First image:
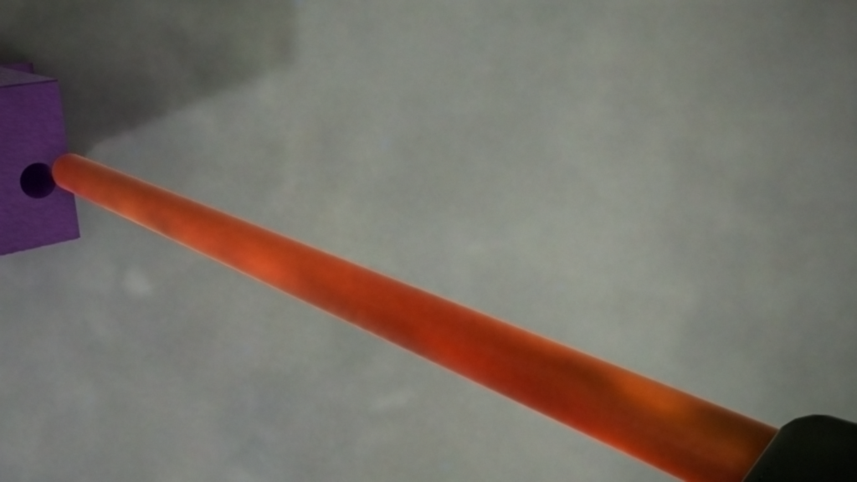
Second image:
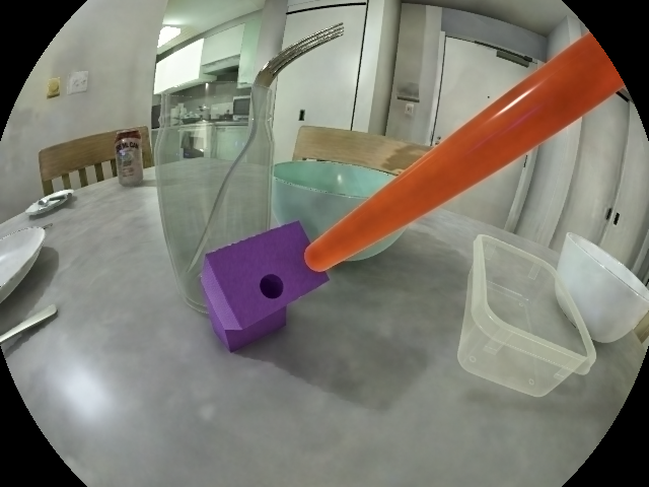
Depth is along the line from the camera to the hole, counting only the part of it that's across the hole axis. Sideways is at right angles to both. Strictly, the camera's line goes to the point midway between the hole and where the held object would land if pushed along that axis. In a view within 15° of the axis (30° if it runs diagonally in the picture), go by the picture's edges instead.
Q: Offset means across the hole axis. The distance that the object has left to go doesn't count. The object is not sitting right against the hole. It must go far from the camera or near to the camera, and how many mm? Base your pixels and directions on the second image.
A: Near to the camera, by 6 mm.

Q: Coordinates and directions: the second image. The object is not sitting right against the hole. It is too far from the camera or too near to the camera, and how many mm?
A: Too far from the camera, by 6 mm.

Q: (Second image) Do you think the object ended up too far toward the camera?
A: No

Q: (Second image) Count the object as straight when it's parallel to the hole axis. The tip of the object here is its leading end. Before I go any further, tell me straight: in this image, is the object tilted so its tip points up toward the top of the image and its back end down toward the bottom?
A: No

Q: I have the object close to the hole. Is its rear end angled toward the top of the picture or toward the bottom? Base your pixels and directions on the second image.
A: Top

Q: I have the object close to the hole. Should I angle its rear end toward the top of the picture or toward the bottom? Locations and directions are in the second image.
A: Bottom

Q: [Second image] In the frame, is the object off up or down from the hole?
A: up
